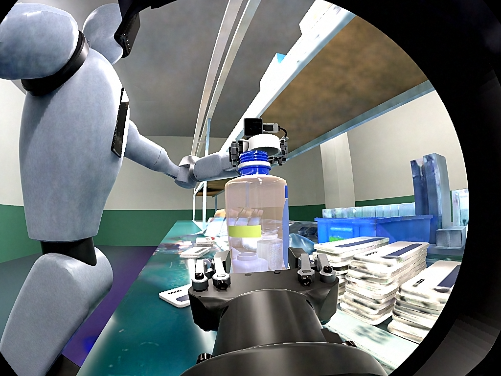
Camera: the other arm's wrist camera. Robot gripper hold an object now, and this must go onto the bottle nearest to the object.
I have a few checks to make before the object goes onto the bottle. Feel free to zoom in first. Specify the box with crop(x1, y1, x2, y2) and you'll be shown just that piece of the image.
crop(200, 100, 300, 200)
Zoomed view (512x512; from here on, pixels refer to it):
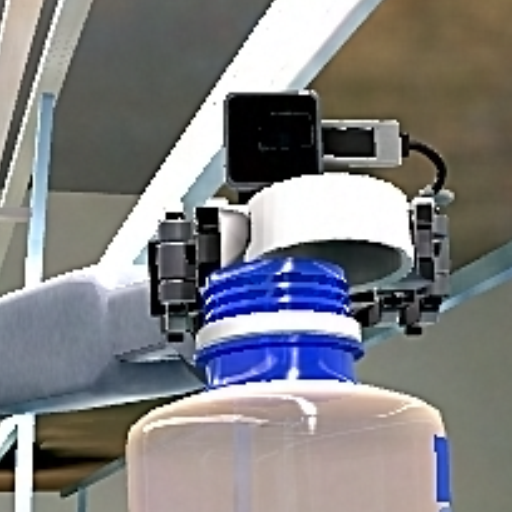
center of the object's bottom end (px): (330, 269)
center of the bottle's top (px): (275, 277)
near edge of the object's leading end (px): (330, 238)
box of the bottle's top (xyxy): [205, 257, 344, 295]
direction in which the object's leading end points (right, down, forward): [0.04, 0.98, -0.18]
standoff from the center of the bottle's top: 0.20 cm
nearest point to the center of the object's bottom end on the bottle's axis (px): (275, 268)
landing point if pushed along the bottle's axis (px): (330, 278)
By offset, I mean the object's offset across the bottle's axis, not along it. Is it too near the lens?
No
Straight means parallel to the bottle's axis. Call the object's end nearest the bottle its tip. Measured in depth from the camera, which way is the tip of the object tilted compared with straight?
Toward the camera
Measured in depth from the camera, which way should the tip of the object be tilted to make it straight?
Away from the camera
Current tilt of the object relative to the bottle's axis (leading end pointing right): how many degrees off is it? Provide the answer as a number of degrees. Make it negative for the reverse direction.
0
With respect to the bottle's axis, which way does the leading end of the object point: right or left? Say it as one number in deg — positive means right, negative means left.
0
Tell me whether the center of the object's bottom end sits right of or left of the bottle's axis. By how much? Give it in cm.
right, 1.19 cm
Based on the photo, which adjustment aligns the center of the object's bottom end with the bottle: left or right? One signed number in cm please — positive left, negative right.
1.19
